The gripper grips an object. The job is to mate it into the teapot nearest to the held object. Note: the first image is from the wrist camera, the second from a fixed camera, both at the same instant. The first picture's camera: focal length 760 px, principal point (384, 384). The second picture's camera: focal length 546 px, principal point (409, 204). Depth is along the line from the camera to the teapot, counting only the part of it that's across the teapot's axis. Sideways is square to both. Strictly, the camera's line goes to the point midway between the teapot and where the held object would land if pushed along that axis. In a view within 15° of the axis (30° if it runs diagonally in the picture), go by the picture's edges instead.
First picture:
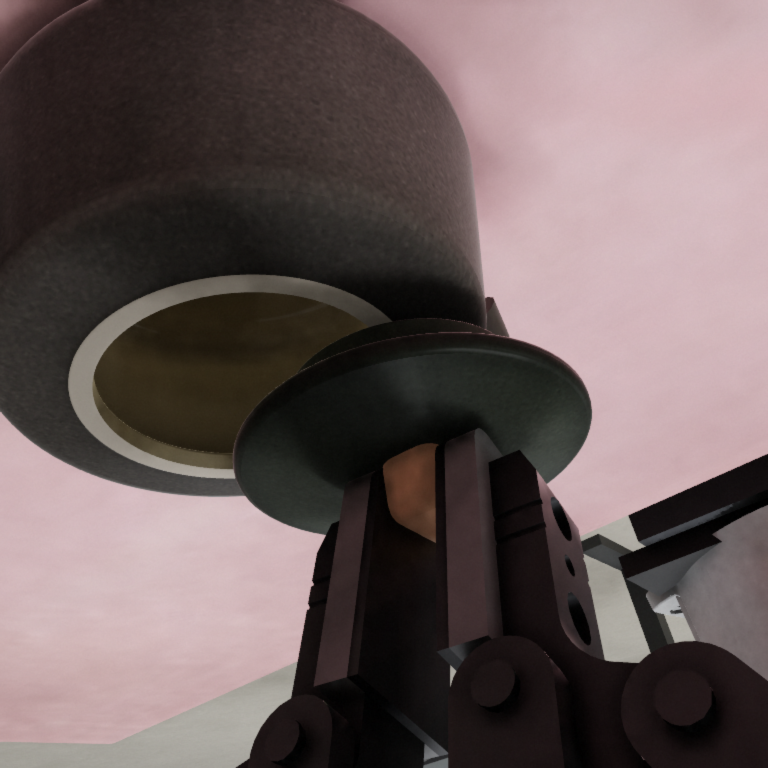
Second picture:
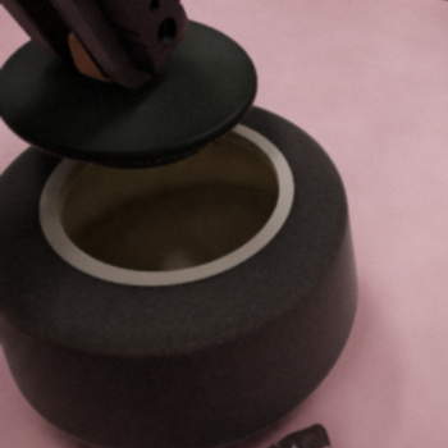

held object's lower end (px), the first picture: (403, 395)
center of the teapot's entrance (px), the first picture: (249, 394)
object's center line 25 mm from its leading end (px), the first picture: (428, 523)
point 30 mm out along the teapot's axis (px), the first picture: (260, 556)
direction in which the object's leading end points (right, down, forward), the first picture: [-0.14, -0.80, 0.58]
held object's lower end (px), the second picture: (144, 115)
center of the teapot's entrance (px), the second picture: (174, 187)
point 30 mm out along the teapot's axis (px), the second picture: (152, 87)
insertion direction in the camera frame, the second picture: [-0.16, 0.67, 0.72]
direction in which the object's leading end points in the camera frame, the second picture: [-0.17, 0.66, 0.73]
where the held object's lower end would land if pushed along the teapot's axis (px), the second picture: (145, 122)
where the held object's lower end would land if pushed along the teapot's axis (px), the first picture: (401, 385)

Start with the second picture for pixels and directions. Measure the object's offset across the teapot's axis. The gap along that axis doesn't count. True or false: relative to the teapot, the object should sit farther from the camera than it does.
False

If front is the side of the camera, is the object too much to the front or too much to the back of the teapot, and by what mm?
Too much to the back, 26.7 mm.

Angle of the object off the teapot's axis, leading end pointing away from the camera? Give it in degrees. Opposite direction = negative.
1

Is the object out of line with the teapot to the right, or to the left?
left

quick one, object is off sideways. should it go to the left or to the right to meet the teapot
to the right

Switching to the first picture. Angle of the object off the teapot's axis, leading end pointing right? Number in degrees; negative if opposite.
1
